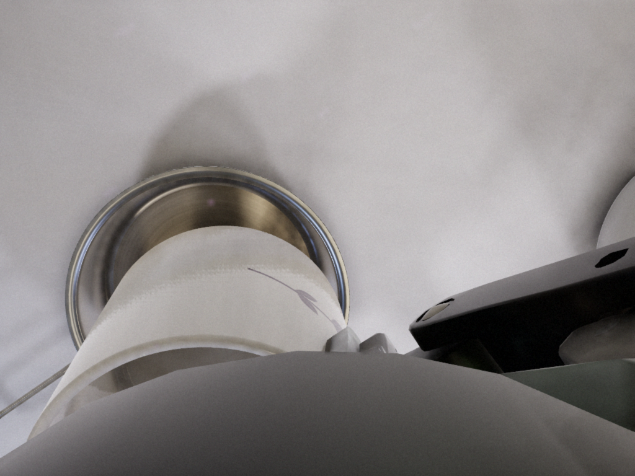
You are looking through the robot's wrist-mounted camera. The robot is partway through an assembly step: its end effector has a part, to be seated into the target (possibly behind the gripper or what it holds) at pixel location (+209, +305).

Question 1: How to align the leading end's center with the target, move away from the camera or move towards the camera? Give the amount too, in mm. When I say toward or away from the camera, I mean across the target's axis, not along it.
towards, 9 mm
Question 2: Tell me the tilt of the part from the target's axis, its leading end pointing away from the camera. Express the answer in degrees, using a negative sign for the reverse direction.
0
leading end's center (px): (226, 341)
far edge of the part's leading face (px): (210, 447)
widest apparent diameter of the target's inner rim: 268 px
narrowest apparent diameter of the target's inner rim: 249 px
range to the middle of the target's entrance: 25.9 cm
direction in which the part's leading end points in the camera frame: [-0.07, -0.25, 0.97]
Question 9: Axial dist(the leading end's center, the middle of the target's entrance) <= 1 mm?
no
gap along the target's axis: 7 mm
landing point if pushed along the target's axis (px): (227, 333)
